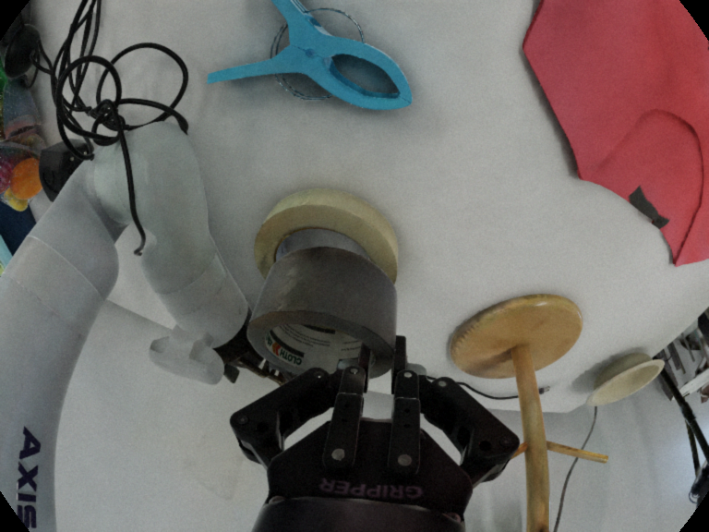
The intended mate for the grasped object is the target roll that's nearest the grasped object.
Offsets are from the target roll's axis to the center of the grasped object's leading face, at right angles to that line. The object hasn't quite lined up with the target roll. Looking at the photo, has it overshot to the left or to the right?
It has overshot to the right.

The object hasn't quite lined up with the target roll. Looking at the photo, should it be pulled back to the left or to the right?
It should be pulled back to the left.

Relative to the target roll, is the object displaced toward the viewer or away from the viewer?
Away from the viewer

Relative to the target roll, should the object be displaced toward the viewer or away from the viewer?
Toward the viewer

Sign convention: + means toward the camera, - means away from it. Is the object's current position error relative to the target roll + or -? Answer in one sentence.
The error is -.

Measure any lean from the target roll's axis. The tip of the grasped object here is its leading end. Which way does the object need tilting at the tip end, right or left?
Right

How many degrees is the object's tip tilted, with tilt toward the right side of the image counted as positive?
-2°

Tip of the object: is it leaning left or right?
Left.

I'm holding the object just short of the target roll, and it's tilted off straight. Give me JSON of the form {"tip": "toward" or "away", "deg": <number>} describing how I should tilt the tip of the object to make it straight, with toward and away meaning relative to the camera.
{"tip": "away", "deg": 3}

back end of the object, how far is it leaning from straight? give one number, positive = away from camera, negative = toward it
+3°

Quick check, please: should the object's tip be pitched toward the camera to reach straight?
No
